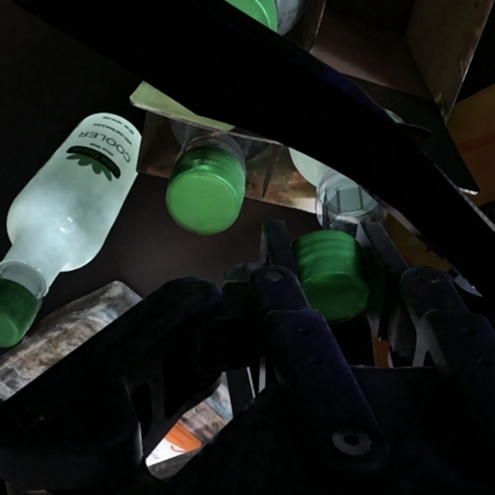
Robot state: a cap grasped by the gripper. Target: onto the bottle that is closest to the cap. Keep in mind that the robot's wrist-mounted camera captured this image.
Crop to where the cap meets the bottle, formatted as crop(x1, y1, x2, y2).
crop(270, 150, 470, 350)
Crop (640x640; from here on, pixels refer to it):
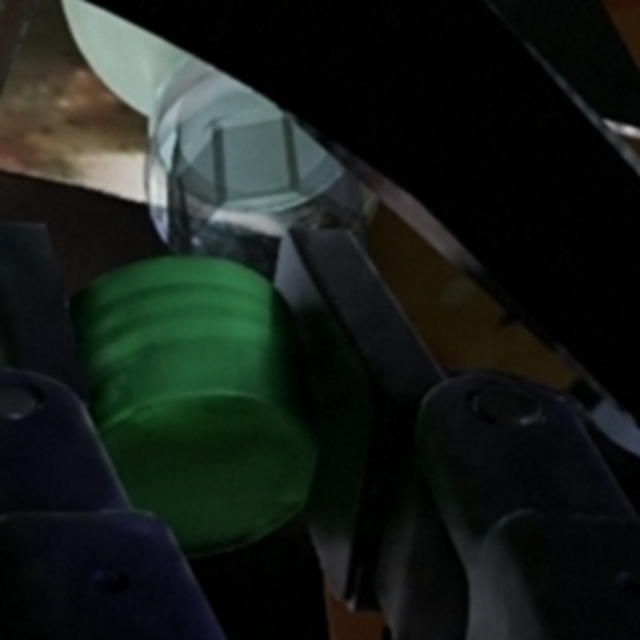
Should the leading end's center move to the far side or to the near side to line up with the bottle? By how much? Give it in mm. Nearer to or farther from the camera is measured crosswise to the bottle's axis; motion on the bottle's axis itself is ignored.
1.2 mm to the near side
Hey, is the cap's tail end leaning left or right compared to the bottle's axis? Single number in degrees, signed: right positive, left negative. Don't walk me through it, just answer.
6
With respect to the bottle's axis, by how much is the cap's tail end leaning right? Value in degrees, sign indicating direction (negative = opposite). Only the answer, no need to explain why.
6
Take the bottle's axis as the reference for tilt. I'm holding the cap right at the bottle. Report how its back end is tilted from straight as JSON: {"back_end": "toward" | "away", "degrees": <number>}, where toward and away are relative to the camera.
{"back_end": "away", "degrees": 10}
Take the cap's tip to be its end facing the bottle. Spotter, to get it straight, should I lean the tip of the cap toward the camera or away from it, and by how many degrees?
Away from the camera, 10°
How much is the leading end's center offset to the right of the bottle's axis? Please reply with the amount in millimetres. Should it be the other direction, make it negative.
-10.8
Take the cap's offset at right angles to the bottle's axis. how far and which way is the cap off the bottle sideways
10.8 mm left
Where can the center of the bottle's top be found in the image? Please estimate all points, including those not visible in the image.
(271, 265)
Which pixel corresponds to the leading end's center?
(167, 343)
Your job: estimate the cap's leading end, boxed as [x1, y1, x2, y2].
[39, 249, 294, 427]
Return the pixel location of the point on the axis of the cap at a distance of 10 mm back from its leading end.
(180, 420)
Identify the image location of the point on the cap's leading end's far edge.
(173, 426)
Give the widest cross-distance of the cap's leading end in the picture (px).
258
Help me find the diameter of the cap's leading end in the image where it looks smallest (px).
174
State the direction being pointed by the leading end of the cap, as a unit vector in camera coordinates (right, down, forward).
[-0.03, -0.72, 0.70]
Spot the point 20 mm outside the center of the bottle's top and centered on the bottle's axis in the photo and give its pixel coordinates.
(285, 391)
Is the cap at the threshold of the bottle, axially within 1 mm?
no
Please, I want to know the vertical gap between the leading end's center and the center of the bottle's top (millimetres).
10.2
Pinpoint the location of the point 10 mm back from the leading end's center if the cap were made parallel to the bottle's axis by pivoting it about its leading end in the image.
(168, 409)
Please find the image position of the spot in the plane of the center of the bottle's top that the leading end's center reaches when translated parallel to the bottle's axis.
(165, 282)
